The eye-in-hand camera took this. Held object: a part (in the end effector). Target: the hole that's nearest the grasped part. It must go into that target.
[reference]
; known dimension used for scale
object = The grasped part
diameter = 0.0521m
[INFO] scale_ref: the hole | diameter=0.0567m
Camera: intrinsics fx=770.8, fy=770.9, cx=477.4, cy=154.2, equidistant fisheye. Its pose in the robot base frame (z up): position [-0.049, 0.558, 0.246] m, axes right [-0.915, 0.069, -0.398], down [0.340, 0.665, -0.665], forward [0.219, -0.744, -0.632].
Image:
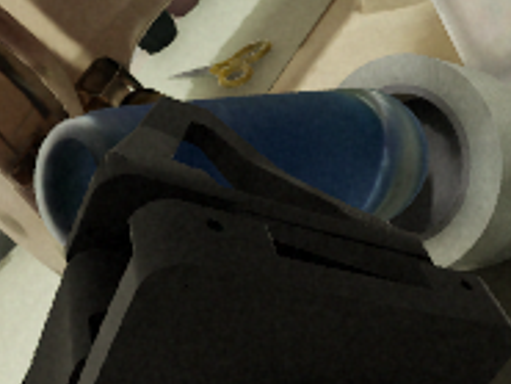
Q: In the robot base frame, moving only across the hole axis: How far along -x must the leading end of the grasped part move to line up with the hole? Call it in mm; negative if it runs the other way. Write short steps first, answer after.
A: Move toward the bottom of the picture ≈ 3.6 mm, along [0.36, 0.67, -0.65]
Move to the far side ≈ -7.0 mm, along [0.91, -0.39, 0.11]
x: 3.6 × 0.36 + -7.0 × 0.91 = -5.1 mm
So: 5.1
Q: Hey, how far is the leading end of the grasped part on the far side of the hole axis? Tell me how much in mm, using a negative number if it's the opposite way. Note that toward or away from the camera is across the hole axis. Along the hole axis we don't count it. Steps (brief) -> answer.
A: Leading end at [376, 155], hole at [397, 165]
Gap along the axis ≈ 4.8 mm
Pushed straight in, it lands at [382, 155]
Its miss has a component of 15.1 px to the far side
Scale that way ≈ 2.16 px/mm
Offset = 15.1 / 2.16 = 7.0 mm
So: 7.0
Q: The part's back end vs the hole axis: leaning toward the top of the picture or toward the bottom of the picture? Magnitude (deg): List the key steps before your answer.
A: Leading end at [376, 155]
50 mm back along its center line: [303, 162]
If it were straight, that would be at [296, 152]
The difference has a component of 10.5 px toward the bottom of the picture
At about 2.99 px/mm, that's 10.5 / 2.99 = 3.5 mm
Its back end leans asin(3.5 / 50) = 4° that way, so its leading end points toward the top of the picture
So: 4° down
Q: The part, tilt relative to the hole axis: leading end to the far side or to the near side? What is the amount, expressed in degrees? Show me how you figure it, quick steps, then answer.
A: If it were straight, the part would be seen about 32° from end-on
It's seen about 30° from end-on
Its back end leans 32 - 30 = 2° to the near side, so its leading end points to the far side
So: 2° to the far side
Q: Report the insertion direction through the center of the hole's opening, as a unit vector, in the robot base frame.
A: [-0.18, -0.63, -0.75]
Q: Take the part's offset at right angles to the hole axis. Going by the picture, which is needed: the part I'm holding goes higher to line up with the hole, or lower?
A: lower
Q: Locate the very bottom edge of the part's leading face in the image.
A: [376, 214]
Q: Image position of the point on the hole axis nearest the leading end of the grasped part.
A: [391, 165]
